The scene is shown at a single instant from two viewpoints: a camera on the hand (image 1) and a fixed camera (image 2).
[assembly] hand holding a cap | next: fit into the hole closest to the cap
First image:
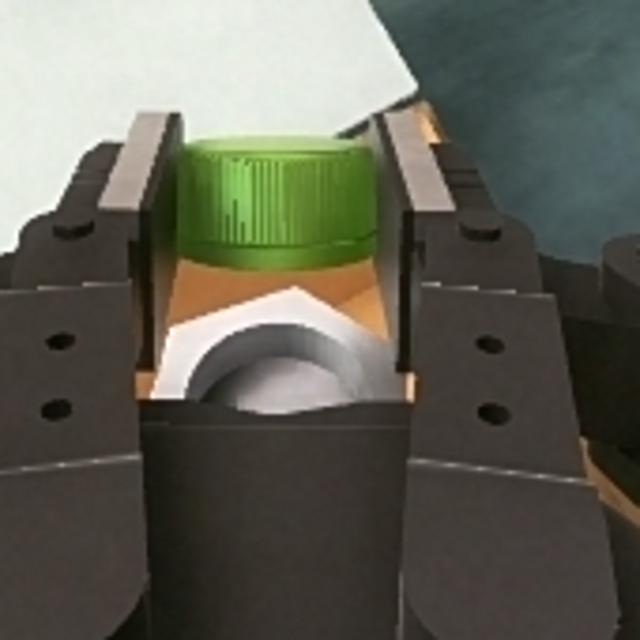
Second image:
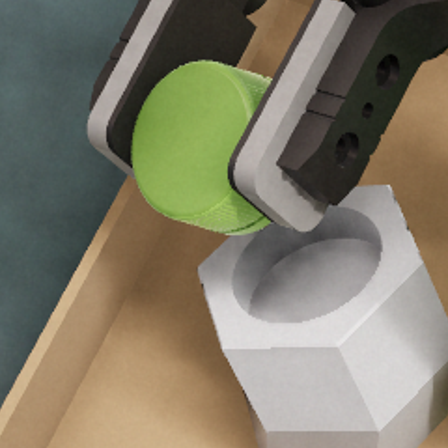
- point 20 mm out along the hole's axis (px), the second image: [272, 192]
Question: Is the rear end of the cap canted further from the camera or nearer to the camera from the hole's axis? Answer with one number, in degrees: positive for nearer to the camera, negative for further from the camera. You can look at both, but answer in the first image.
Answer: -35.0
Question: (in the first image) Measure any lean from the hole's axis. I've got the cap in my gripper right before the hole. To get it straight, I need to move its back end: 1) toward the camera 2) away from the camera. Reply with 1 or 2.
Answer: 1
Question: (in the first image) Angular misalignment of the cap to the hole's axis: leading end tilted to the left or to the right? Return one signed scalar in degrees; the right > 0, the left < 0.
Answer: -1.1
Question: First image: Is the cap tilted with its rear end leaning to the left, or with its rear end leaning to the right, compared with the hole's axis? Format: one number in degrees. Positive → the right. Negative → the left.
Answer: 1.1
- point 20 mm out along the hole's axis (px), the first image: [276, 315]
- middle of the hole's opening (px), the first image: [278, 398]
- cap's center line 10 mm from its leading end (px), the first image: [275, 182]
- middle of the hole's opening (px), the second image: [306, 263]
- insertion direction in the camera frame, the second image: [0.32, 0.68, 0.66]
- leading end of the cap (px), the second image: [244, 155]
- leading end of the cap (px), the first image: [276, 249]
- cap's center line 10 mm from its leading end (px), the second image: [210, 145]
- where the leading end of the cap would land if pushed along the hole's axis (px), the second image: [300, 270]
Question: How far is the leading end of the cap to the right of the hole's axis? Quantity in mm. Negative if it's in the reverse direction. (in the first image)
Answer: 0.2
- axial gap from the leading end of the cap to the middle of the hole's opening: 32.0 mm
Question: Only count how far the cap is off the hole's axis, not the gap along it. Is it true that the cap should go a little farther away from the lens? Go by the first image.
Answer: No
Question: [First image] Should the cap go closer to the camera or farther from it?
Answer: Closer
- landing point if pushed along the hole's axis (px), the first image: [279, 388]
